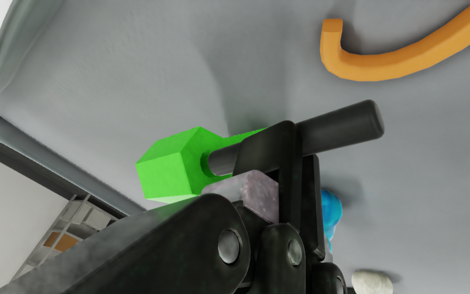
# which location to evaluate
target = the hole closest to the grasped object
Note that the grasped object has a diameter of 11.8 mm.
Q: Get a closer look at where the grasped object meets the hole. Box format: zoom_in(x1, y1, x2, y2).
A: zoom_in(170, 120, 270, 220)
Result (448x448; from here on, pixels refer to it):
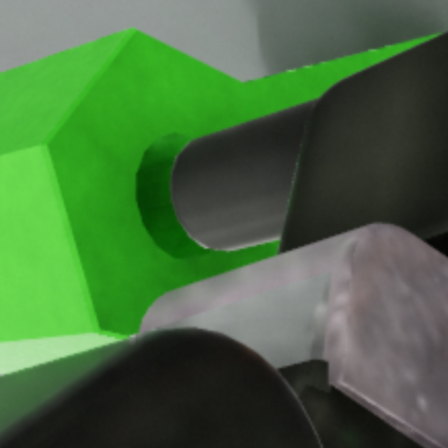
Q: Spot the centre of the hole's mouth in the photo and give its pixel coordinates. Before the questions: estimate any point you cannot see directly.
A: (183, 196)
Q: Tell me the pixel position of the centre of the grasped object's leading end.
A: (204, 196)
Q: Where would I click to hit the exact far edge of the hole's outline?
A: (226, 187)
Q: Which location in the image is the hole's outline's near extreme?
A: (136, 205)
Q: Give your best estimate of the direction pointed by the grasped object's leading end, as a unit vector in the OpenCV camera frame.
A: [-0.74, 0.24, 0.63]
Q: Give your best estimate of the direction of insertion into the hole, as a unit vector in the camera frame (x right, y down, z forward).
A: [-0.77, 0.18, 0.61]
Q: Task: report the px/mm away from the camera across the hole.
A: 6.4
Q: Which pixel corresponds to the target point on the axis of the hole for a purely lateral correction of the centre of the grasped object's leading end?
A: (230, 186)
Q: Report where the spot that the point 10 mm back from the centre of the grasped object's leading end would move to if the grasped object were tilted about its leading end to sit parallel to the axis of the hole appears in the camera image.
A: (279, 181)
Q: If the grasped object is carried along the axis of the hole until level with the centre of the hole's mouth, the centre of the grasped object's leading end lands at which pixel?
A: (157, 205)
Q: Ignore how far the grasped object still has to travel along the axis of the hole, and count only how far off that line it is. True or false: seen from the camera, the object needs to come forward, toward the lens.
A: False
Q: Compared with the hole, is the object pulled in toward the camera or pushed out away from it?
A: Pulled in
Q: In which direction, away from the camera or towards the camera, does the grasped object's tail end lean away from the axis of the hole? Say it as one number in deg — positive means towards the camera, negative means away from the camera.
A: 1
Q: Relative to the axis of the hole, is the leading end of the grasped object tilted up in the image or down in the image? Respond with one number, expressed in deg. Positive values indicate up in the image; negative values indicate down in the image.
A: -3
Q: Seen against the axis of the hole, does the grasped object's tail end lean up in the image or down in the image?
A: Up
